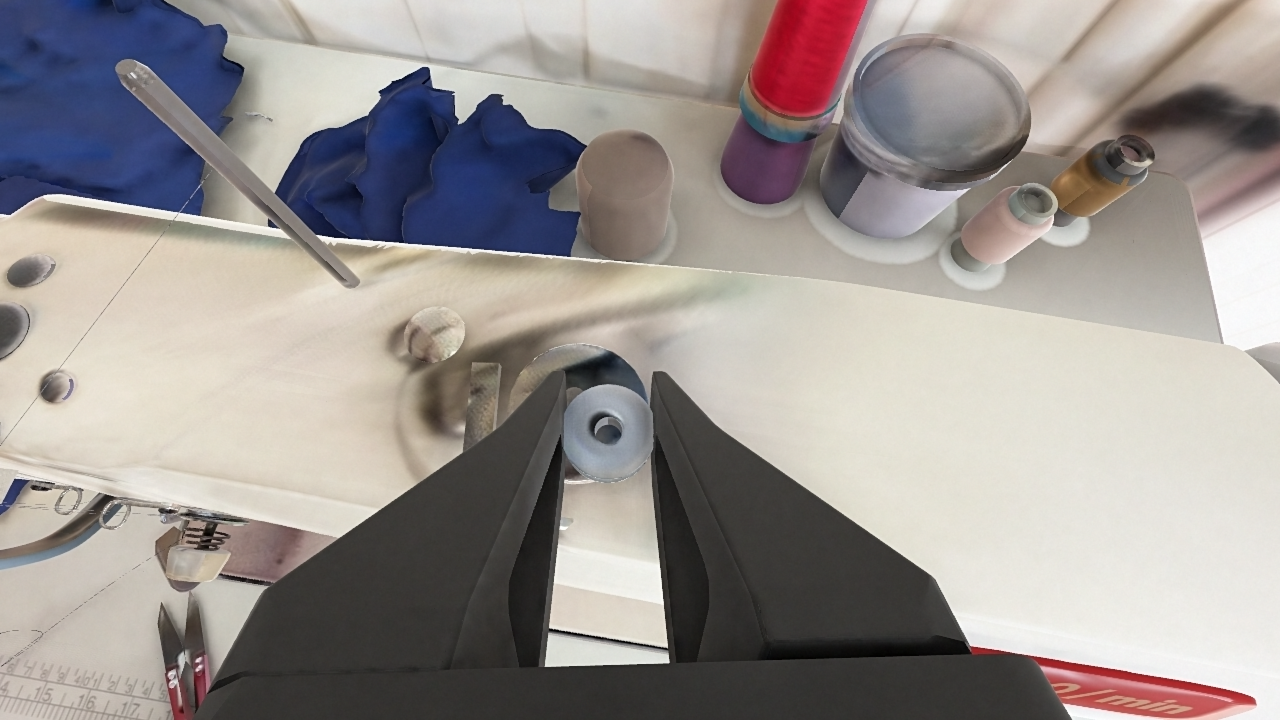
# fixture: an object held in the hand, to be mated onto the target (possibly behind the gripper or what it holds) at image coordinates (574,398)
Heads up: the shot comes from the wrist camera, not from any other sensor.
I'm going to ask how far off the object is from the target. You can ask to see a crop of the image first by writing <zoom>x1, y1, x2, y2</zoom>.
<zoom>520, 330, 710, 520</zoom>
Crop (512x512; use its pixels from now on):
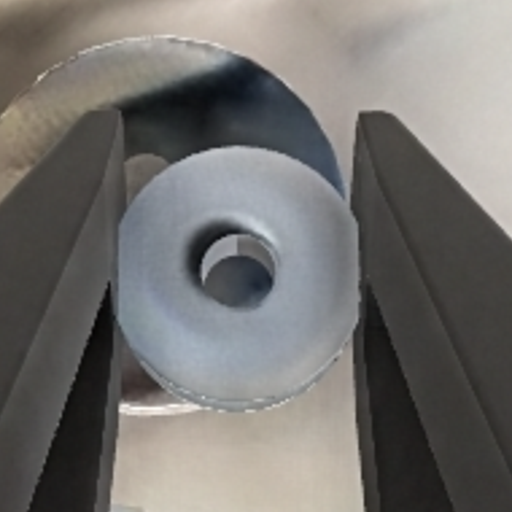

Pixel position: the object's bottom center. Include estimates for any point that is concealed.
(238, 289)

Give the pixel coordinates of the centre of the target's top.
(145, 184)

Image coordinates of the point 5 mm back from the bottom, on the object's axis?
(238, 278)

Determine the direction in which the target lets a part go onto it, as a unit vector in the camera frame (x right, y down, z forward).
[-0.04, 0.32, 0.95]

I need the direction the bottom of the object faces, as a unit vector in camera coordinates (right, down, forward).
[-0.06, 0.32, 0.95]

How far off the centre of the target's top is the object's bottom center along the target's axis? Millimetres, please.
1.6 mm

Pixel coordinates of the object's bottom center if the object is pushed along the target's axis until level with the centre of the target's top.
(238, 292)

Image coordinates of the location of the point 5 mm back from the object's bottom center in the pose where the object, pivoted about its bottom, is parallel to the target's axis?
(237, 278)

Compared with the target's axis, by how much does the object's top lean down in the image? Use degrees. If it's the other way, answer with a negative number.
0.0

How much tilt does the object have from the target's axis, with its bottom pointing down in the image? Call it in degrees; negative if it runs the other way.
0.0

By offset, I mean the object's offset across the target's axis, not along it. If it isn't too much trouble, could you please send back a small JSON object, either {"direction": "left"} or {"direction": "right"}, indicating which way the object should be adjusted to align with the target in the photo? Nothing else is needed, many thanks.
{"direction": "left"}

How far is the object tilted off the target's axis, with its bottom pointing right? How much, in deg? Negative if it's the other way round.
-1.3

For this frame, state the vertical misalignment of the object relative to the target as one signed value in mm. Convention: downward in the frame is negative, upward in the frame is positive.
-9.7 mm

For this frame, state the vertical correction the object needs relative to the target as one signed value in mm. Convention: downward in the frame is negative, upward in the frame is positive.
+9.7 mm

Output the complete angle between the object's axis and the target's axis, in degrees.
1.3°

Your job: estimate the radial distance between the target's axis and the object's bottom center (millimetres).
12.9 mm
